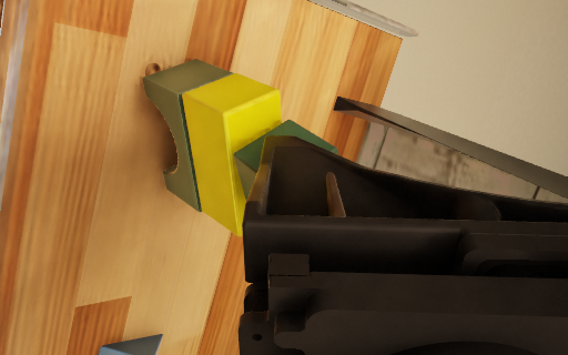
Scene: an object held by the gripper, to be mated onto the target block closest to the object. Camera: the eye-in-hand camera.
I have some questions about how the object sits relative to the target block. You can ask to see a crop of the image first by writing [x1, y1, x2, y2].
[90, 20, 390, 320]
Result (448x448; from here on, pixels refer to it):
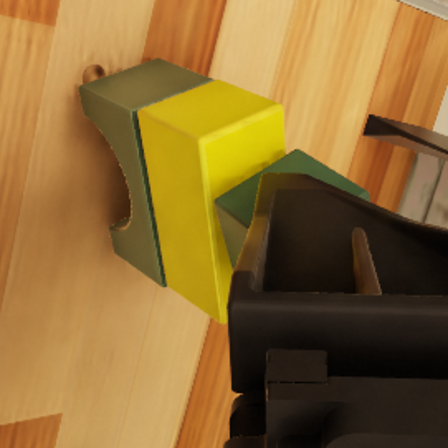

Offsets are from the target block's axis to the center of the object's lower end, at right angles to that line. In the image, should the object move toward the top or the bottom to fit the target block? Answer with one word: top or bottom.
bottom

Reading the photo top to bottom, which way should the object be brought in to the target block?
Toward the bottom

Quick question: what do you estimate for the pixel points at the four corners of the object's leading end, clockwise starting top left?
[210, 198], [297, 145], [310, 224], [232, 277]

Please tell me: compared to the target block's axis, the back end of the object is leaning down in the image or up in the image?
down

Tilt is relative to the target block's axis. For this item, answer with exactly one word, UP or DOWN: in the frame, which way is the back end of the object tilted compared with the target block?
DOWN

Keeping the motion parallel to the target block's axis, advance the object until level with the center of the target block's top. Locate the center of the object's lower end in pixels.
[259, 209]

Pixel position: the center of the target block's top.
[252, 220]

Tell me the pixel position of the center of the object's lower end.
[264, 212]

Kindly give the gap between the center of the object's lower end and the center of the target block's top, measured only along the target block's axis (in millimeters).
2 mm

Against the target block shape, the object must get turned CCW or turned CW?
CW

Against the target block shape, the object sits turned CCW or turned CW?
CCW

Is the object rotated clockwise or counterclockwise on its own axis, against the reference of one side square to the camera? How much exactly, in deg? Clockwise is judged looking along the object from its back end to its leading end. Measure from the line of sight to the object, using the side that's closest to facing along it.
clockwise, 30°
